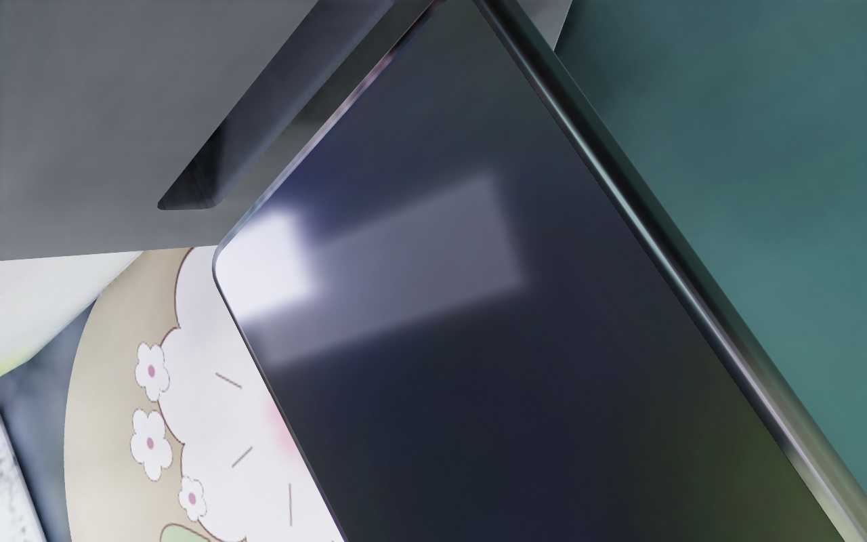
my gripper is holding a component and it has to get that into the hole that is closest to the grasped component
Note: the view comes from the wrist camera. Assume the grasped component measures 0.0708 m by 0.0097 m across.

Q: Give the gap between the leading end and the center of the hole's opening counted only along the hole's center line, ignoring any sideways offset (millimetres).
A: 13.6 mm
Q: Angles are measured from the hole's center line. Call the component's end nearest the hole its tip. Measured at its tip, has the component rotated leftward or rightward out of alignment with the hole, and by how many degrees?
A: Leftward, 3°
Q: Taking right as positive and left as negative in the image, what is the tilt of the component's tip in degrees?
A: -3°
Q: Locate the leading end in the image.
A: (331, 133)
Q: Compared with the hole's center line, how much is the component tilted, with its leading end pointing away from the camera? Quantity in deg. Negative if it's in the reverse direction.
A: 0
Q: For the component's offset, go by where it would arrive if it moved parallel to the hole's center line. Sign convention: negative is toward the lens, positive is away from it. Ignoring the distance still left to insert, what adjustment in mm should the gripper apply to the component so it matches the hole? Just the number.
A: 3.8
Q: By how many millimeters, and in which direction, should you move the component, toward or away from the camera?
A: 3.8 mm away from the camera
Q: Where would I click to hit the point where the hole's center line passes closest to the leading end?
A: (323, 150)
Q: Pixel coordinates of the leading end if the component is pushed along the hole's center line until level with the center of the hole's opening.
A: (296, 65)
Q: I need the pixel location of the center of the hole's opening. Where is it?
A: (289, 84)
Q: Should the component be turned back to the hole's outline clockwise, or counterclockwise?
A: counterclockwise
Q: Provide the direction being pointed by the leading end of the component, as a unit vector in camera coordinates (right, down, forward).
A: [-0.49, -0.83, 0.27]
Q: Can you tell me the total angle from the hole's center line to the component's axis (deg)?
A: 3°
